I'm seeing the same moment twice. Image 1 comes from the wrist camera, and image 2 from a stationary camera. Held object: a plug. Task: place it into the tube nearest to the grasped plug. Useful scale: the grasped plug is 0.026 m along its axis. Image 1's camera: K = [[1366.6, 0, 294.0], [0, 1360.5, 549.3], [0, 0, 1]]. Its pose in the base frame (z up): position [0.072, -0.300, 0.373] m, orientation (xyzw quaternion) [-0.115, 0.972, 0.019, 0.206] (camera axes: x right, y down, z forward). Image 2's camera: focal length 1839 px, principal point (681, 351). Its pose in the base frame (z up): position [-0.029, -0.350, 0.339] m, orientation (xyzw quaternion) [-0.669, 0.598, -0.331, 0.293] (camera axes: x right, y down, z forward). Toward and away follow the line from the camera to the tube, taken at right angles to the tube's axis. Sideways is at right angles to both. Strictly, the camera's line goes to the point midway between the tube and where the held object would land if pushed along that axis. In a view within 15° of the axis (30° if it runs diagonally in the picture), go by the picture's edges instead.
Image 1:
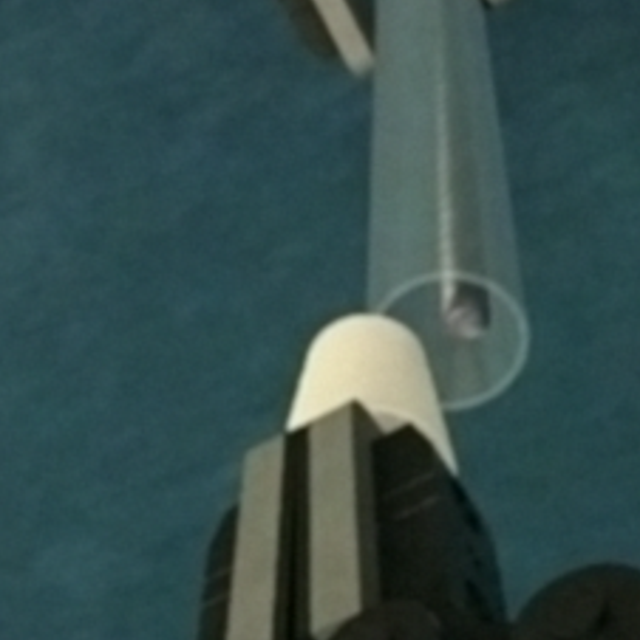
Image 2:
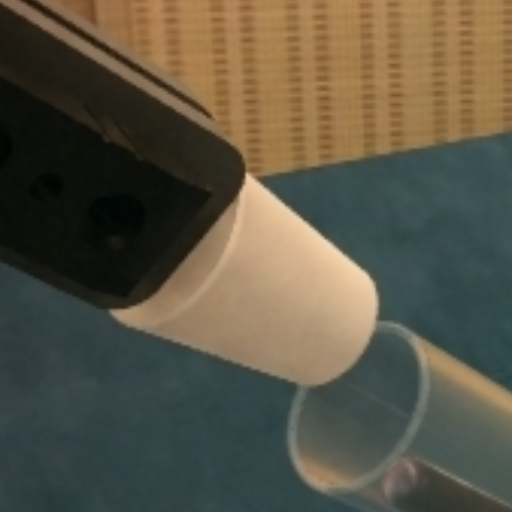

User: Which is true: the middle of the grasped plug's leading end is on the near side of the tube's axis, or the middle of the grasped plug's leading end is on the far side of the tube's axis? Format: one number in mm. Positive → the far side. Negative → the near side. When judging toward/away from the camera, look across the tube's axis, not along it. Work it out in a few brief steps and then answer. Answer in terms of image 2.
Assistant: Image 2: leading end at (331, 327), tube at (354, 405)
Image 1: leading end at (366, 363), tube at (447, 345)
Let g be the gap along the axis, d the offset away from image 2's camera, and s the offset downward in image 2
s ≈ -6.4 mm
In image 2 it looks 6.8 mm out along the axis: 0.75 g + 0.66 d + 0.01 s = 6.8
In image 1 it looks -10.6 mm across the axis (right is positive): -0.75 d + 0.66 s = -10.6
Solving: g = 1.7 mm, d = 8.5 mm
Answer: 8.5
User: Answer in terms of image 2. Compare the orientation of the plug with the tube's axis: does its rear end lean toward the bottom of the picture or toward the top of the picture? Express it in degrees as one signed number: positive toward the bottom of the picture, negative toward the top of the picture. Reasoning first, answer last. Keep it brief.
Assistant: Leading end at (331, 327)
20 mm back along its center line: (206, 257)
If it were straight, that would be at (207, 254)
The difference has a component of 2.4 px toward the bottom of the picture
At about 9.25 px/mm, that's 2.4 / 9.25 = 0.3 mm
Its rear end leans asin(0.3 / 20) = 1° that way, so its leading end points toward the top of the picture
Answer: 1
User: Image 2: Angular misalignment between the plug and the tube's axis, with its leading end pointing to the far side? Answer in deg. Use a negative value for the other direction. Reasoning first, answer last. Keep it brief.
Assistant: If it were straight, the plug would be seen about 50° from end-on
It's seen about 50° from end-on
Its rear end leans 50 - 50 = 0°
Answer: 0
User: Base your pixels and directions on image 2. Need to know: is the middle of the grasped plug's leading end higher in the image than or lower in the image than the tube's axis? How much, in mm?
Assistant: Higher, 6.4 mm
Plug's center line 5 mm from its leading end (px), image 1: (366, 384)
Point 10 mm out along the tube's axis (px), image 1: (449, 387)
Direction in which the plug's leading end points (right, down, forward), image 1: [0.04, -0.64, 0.76]
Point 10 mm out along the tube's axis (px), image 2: (294, 372)
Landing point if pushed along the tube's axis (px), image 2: (340, 333)
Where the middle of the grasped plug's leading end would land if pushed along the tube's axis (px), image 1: (366, 356)
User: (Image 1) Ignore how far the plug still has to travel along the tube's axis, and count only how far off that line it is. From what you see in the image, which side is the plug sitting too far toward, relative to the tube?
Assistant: The left
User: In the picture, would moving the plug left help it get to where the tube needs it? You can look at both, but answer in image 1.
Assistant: No
